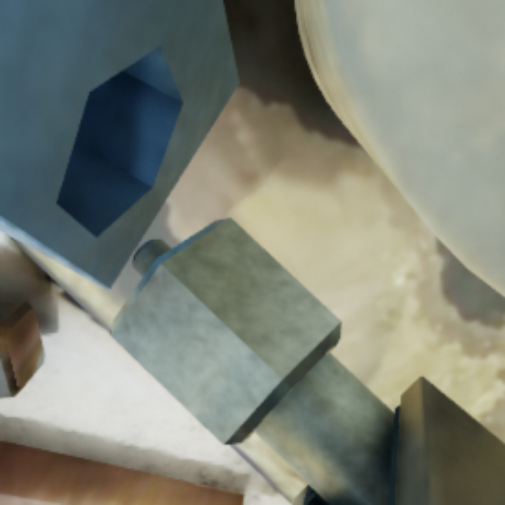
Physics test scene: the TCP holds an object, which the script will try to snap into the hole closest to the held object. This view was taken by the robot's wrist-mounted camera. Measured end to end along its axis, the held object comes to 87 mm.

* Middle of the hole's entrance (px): (126, 147)
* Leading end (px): (144, 250)
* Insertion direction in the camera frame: [-0.88, -0.48, 0.04]
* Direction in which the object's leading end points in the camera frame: [-0.73, -0.68, 0.05]
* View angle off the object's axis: 70°
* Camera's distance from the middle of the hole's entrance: 11.6 cm
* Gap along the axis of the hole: 0.75 cm
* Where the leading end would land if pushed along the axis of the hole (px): (111, 232)
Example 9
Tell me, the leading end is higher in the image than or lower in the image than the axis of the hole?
Lower
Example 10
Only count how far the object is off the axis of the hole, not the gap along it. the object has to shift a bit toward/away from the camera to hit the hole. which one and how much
toward, 10.6 mm
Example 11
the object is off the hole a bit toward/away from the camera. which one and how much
away, 10.6 mm
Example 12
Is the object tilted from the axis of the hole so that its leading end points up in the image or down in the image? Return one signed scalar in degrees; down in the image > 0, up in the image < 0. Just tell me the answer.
-15
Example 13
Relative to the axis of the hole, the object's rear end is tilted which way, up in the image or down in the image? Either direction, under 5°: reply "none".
Down
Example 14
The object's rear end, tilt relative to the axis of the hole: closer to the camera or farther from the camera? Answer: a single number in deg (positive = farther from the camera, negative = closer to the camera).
-1
